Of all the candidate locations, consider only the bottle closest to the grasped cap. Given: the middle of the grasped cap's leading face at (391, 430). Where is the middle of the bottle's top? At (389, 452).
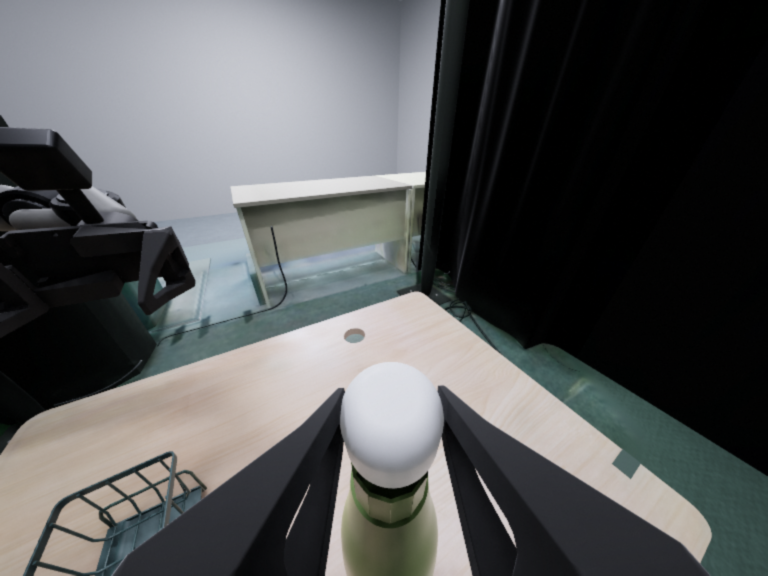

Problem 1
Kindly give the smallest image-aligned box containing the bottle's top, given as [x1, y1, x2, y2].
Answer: [349, 413, 429, 502]
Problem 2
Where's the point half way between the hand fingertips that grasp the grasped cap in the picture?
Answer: (391, 397)
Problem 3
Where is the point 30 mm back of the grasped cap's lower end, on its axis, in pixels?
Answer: (392, 397)
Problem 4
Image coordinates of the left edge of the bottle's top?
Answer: (349, 449)
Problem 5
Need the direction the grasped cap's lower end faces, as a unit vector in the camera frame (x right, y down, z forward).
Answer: [0.01, 0.79, 0.62]
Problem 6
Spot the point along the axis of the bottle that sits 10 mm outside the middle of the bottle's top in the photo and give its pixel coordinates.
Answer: (390, 441)
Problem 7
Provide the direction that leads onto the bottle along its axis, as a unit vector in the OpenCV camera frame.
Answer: [0.00, 0.85, 0.53]
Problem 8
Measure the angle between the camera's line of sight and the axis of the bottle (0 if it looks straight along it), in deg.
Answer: 24 degrees
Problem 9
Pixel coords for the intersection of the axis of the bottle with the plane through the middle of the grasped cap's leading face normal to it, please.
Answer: (390, 442)
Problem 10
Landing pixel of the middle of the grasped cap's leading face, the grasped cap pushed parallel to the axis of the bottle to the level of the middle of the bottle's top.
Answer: (391, 439)
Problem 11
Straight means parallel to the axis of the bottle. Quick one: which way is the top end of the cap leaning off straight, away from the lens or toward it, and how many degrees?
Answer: Toward the lens, 6°
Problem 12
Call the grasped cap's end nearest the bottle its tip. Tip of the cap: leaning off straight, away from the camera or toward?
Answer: Away
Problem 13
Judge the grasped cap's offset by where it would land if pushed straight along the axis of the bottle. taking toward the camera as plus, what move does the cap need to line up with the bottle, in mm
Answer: +5.4 mm
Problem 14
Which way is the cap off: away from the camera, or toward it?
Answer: away
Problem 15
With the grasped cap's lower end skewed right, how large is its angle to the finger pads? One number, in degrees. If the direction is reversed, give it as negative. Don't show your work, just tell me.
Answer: -1
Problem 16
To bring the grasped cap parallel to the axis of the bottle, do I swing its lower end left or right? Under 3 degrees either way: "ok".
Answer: ok
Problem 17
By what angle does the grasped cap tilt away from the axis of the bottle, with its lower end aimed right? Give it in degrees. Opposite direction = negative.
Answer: 0
